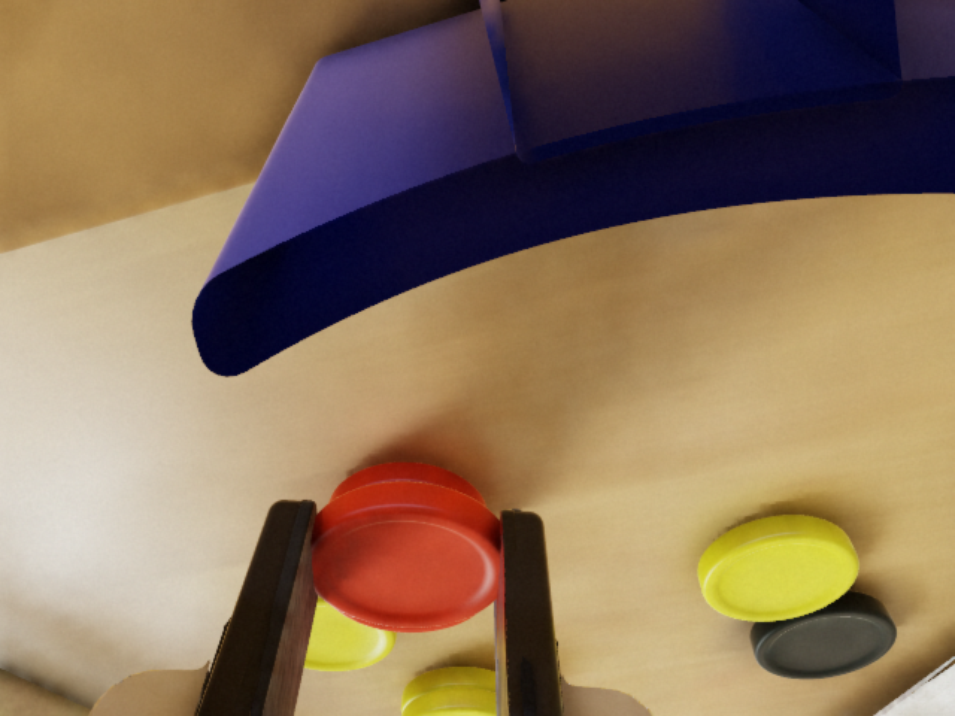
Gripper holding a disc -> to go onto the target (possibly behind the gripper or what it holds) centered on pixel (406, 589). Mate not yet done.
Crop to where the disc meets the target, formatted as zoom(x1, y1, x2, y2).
zoom(170, 240, 620, 690)
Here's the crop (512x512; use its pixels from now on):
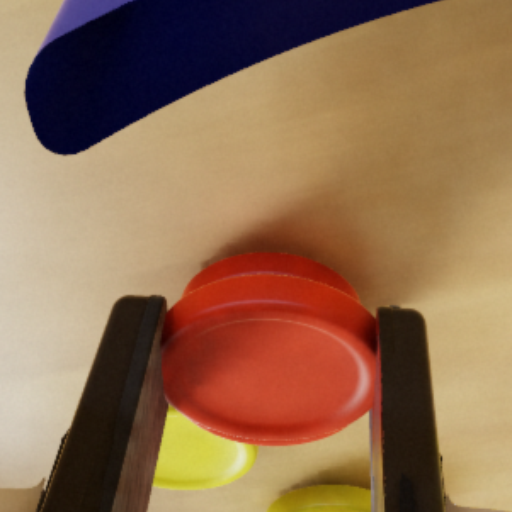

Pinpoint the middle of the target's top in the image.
[269, 396]

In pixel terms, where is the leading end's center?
[272, 345]

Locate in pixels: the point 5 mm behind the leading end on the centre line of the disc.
[269, 376]

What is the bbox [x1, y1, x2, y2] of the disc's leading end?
[157, 270, 386, 408]

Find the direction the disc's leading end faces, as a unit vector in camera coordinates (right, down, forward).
[0.00, -0.64, 0.77]

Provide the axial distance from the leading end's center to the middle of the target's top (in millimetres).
4.3 mm

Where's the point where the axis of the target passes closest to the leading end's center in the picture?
[267, 421]

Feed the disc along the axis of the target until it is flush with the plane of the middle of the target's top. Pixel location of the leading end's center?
[274, 320]

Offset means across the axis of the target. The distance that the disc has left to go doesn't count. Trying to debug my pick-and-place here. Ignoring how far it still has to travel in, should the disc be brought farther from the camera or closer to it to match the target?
Farther

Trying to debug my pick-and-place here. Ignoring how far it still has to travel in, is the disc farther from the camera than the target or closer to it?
Closer

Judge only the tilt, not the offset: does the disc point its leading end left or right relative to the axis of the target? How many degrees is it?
right, 0.2°

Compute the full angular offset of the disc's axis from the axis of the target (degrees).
0.2°
